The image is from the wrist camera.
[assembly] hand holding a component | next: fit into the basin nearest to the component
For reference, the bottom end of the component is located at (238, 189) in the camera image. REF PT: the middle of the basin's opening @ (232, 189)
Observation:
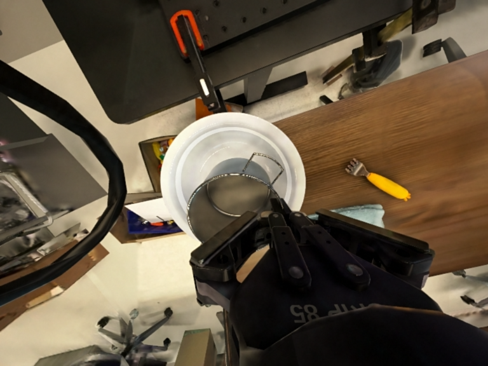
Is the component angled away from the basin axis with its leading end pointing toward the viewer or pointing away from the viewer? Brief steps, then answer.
If it were straight, the component would be seen about 20° from end-on
It's seen about 26° from end-on
Its back end leans 26 - 20 = 6° away from the viewer, so its leading end points toward the viewer
Answer: Toward
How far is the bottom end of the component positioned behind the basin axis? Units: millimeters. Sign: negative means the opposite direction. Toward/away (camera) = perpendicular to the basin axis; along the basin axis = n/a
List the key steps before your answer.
Leading end at (238, 189), basin at (232, 189)
Gap along the axis ≈ 10.8 mm
Pushed straight in, it lands at (238, 187)
Its miss has a component of 3.2 px toward the viewer
Scale that way ≈ 0.65 px/mm
Offset = 3.2 / 0.65 = 4.9 mm
Answer: -4.9
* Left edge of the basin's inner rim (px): (164, 177)
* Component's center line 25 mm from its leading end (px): (237, 198)
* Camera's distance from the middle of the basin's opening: 22.0 cm
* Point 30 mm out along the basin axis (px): (230, 197)
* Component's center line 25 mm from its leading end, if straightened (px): (237, 196)
